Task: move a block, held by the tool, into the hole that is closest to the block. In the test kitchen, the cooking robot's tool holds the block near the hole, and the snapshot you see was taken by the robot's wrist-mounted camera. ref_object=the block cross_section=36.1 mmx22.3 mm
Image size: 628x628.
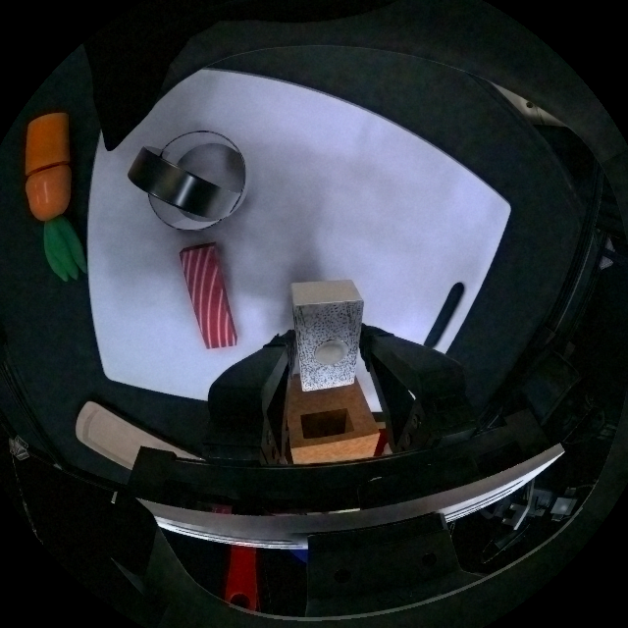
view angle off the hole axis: 35°
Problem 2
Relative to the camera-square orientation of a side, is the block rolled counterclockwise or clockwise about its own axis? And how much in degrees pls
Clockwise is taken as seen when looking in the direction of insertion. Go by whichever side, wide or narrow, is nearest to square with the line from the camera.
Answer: counterclockwise, 10°
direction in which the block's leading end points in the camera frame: [0.03, 0.79, 0.62]
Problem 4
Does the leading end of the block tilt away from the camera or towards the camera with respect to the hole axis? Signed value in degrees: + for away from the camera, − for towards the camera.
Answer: 9
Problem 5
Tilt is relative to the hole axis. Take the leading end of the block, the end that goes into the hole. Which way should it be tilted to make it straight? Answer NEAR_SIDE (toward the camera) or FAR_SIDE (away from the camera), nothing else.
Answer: NEAR_SIDE
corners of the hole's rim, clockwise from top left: (300, 415), (347, 407), (354, 431), (303, 439)
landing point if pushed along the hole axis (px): (325, 403)
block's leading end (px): (325, 376)
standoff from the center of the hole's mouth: 0.031 m
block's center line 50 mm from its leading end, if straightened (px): (325, 315)
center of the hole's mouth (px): (326, 423)
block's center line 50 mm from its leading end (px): (325, 323)
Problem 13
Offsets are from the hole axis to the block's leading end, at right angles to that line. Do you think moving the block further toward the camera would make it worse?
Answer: No
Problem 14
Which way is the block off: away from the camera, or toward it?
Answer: away
